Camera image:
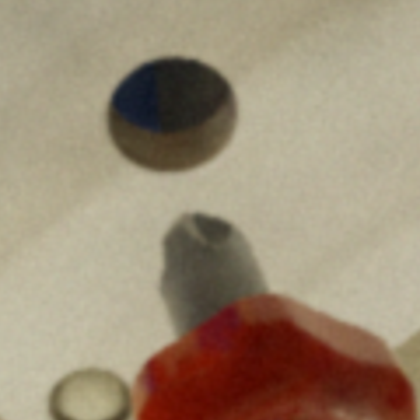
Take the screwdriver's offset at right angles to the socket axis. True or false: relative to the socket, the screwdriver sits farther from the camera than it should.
True

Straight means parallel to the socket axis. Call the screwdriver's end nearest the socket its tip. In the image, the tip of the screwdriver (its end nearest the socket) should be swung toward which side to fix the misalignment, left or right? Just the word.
right

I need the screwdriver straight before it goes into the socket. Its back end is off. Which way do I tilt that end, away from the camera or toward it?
Away from the camera.

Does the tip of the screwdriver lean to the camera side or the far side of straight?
It leans to the far side, by 12°.

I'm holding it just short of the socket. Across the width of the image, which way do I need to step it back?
To the left.
